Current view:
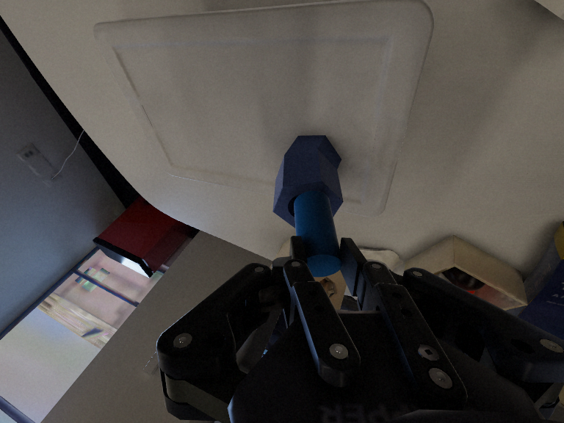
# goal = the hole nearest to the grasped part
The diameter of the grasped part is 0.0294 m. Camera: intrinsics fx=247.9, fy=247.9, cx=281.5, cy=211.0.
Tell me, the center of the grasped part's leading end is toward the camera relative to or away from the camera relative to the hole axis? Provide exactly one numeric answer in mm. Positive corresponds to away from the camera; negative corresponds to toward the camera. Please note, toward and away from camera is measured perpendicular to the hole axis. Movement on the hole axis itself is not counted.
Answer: -13
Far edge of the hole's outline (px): (307, 220)
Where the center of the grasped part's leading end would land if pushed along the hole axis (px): (311, 196)
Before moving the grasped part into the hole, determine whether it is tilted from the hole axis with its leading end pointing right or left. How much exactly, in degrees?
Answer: Left, 3°
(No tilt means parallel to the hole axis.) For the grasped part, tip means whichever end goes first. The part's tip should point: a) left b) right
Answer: b
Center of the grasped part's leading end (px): (311, 203)
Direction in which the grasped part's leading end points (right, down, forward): [-0.02, -0.73, 0.68]
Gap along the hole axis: 9 mm
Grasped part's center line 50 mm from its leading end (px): (318, 255)
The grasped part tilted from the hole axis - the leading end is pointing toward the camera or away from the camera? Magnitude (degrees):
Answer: Toward, 2°
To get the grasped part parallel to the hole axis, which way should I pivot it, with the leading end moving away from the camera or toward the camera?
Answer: Away
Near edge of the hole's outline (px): (306, 192)
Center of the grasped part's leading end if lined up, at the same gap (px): (307, 214)
